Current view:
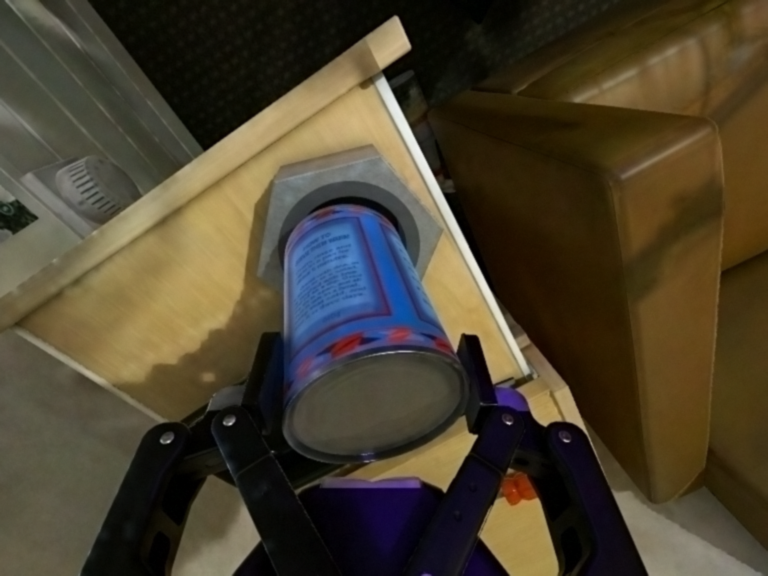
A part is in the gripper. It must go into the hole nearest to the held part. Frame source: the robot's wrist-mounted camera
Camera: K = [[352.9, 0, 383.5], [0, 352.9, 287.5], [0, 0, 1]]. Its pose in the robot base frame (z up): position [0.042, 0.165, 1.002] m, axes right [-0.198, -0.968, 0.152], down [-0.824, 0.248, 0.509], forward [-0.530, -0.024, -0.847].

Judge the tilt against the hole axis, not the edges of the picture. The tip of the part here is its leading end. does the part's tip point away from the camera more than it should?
no
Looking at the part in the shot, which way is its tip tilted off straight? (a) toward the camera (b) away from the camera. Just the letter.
a
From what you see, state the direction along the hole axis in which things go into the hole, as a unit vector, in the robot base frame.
[0.00, 0.00, -1.00]
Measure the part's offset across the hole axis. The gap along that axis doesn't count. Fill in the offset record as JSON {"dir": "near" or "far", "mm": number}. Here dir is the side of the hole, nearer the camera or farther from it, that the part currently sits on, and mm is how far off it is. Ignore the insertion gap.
{"dir": "near", "mm": 7.2}
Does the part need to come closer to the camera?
No.
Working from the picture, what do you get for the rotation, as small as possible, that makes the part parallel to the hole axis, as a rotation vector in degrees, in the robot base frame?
[-2, 9, 0]
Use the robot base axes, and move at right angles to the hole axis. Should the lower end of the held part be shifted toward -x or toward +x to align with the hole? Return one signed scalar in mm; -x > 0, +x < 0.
7.7
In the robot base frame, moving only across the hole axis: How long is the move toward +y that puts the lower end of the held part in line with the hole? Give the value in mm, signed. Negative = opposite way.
-3.9
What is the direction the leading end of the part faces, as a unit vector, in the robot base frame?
[0.15, 0.03, -0.99]
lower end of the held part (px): [344, 257]
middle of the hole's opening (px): [351, 252]
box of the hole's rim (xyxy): [293, 196, 406, 300]
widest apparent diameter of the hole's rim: 114 px
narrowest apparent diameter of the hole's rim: 103 px
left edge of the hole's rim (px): [294, 260]
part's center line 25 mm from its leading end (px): [350, 281]
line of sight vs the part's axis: 34°
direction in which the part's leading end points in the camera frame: [-0.21, -0.62, 0.76]
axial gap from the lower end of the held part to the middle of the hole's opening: 21.5 mm
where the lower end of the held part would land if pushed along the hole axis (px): [342, 243]
